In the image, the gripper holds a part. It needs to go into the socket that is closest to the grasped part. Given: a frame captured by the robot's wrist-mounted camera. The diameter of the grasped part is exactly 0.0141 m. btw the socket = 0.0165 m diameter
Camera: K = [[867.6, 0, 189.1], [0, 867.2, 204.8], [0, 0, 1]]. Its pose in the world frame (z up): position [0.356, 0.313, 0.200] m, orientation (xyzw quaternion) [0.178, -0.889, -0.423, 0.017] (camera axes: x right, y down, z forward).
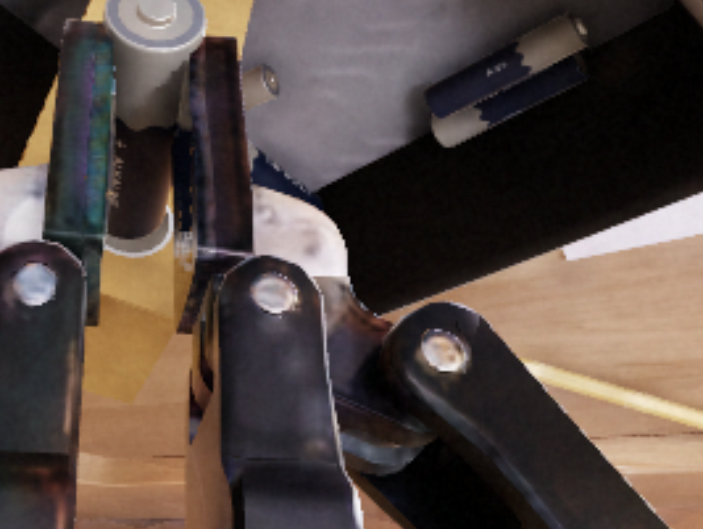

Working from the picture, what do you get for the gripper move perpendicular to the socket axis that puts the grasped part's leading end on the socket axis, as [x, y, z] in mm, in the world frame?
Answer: [-0.5, 0.0, -0.1]
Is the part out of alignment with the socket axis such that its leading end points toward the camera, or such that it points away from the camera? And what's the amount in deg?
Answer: Away, 7 degrees
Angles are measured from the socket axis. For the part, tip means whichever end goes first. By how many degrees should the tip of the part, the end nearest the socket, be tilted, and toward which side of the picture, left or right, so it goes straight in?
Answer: 8° to the left
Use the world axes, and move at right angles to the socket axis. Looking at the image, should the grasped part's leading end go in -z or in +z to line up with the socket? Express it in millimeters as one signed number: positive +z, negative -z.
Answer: -0.1
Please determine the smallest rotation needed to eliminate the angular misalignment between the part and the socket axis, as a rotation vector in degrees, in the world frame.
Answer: [6, 0, -9]
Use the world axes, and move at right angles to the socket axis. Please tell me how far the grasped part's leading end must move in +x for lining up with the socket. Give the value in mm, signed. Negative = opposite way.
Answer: -0.5
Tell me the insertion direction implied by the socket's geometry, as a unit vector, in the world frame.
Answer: [-0.03, 1.00, 0.00]
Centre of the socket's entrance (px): [126, 215]
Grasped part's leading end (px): [127, 207]
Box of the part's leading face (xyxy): [88, 176, 165, 240]
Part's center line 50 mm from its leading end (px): [156, 8]
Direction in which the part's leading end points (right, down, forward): [-0.14, 0.54, 0.83]
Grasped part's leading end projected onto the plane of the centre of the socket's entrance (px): [123, 215]
